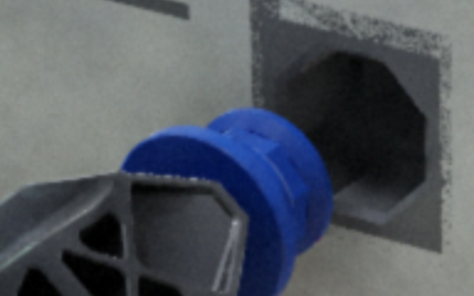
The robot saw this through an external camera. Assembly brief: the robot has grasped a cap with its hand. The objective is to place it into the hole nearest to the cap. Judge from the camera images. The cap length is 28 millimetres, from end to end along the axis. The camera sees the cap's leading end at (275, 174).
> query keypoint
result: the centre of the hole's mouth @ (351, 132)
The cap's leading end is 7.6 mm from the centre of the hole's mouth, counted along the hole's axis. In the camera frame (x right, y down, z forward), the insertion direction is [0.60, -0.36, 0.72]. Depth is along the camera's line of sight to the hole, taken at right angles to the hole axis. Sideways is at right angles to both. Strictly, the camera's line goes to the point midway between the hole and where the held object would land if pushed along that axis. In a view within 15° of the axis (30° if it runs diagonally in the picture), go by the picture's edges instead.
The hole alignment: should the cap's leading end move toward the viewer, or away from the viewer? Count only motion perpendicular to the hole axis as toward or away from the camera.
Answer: Toward
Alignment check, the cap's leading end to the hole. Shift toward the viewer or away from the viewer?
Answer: Toward
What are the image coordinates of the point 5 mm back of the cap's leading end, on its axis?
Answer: (250, 191)
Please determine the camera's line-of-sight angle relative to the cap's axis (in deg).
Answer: 43 degrees
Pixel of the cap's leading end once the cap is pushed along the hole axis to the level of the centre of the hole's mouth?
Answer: (313, 150)
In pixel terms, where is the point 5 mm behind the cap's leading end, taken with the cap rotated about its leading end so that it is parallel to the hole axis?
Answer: (250, 190)
